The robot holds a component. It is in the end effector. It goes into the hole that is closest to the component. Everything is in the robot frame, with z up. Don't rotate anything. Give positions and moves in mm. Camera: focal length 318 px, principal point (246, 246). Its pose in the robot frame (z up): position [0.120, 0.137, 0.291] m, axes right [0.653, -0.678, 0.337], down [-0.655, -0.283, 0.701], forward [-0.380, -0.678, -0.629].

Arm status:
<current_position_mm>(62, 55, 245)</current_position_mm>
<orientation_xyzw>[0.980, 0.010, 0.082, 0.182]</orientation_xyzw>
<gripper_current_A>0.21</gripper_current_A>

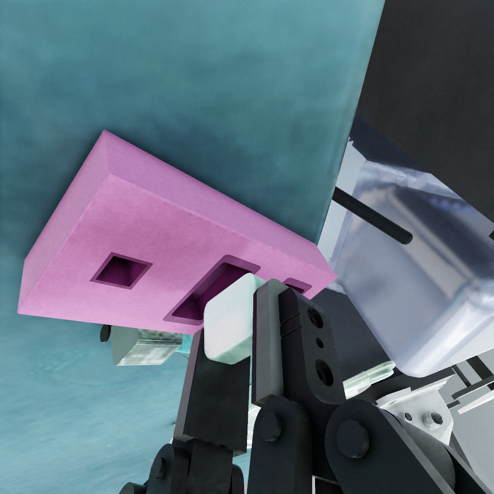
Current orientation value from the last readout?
[0.980, 0.010, 0.082, 0.182]
